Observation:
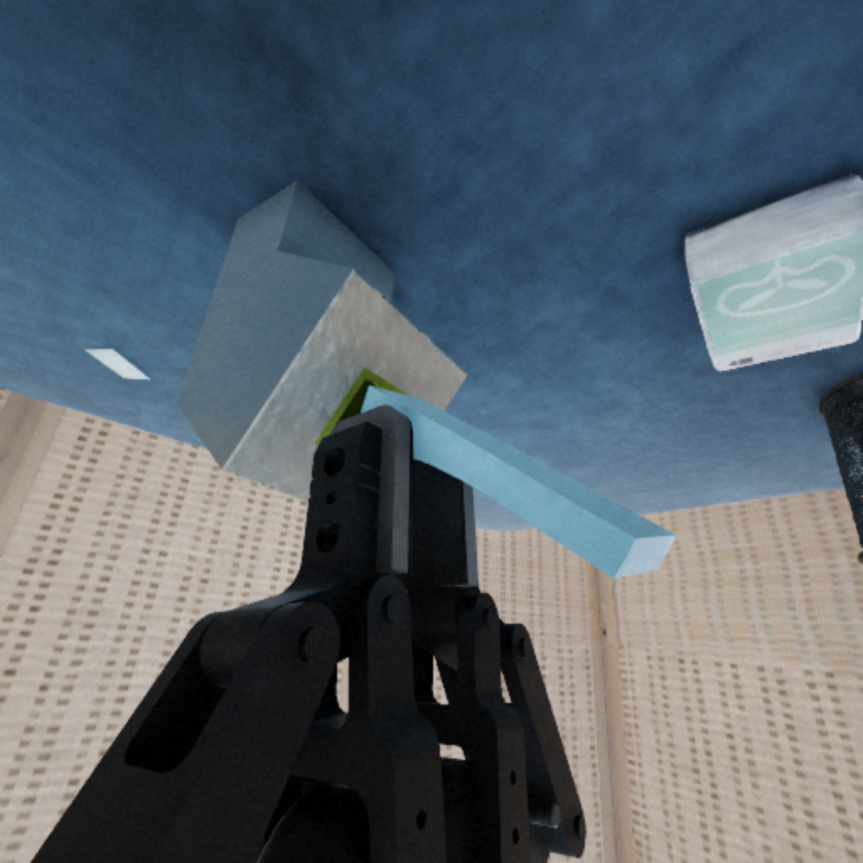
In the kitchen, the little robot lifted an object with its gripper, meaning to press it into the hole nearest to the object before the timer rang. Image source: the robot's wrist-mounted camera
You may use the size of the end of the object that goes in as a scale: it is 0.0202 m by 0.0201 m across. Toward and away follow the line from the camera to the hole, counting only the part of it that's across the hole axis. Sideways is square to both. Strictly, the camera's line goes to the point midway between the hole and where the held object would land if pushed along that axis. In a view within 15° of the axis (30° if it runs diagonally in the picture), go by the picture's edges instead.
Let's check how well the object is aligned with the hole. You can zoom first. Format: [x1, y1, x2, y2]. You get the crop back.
[180, 180, 600, 600]
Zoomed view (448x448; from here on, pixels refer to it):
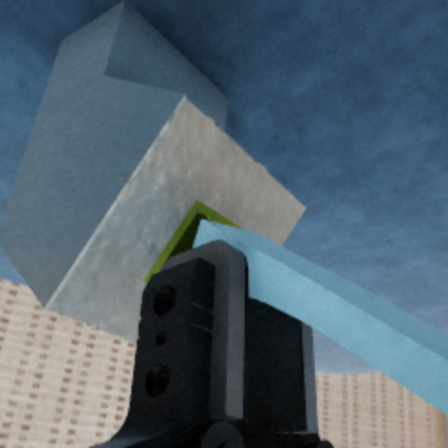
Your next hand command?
Roll the object 14 degrees clockwise, as seen from its rear end. Move the object 2.3 mm down in the image and 6.5 mm away from the camera. Then guide it straight in.
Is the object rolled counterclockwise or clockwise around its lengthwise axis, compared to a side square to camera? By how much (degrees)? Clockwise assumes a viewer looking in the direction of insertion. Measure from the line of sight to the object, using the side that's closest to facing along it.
counterclockwise, 12 degrees
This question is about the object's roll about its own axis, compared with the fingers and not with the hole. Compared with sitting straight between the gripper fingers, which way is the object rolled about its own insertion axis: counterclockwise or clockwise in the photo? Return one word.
counterclockwise
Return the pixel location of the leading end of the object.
(218, 258)
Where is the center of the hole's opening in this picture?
(206, 260)
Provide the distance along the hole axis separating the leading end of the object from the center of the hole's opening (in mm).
11.8 mm
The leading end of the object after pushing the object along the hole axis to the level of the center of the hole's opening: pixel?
(196, 243)
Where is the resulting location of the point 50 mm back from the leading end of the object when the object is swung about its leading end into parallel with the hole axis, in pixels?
(360, 349)
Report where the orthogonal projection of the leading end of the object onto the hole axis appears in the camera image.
(229, 275)
